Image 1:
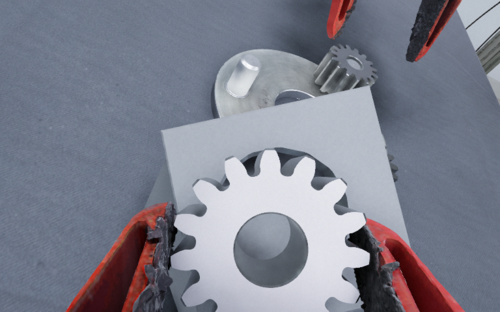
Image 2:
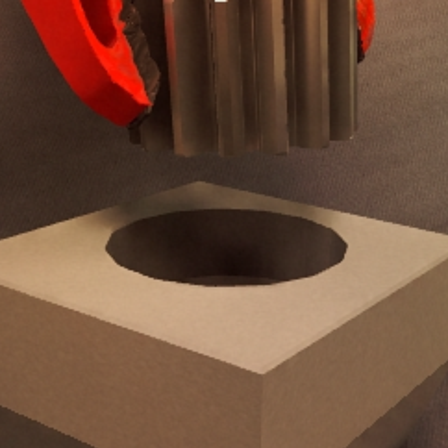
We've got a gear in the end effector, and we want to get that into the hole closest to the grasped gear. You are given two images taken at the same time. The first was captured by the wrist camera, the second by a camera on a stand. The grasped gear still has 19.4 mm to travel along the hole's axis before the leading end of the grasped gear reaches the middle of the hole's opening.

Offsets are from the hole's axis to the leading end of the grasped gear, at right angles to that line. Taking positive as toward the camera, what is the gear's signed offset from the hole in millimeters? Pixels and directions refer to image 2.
-6.1 mm
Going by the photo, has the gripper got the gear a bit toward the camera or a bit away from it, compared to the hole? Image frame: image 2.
A bit away from the camera, 6.1 mm.
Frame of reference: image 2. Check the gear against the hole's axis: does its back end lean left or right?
Left
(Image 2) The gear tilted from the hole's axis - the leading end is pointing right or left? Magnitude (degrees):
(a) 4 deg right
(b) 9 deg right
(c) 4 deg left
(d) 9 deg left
a
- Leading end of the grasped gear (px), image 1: [262, 231]
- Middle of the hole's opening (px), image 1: [279, 217]
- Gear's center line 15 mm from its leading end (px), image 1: [267, 241]
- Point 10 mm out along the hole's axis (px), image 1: [282, 218]
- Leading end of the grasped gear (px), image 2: [244, 134]
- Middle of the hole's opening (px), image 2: [228, 242]
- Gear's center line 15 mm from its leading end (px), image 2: [240, 52]
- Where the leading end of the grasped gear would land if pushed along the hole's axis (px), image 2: [243, 232]
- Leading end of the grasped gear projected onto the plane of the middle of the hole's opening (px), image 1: [260, 225]
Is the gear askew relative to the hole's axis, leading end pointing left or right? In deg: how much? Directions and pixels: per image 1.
2 deg left
